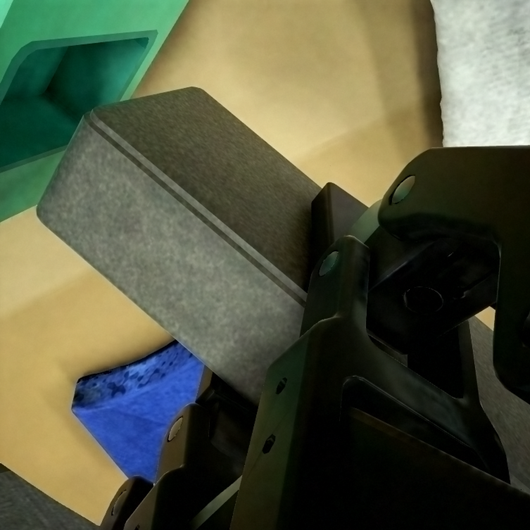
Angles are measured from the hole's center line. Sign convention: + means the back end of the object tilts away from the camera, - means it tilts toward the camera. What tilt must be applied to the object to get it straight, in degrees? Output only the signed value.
+4
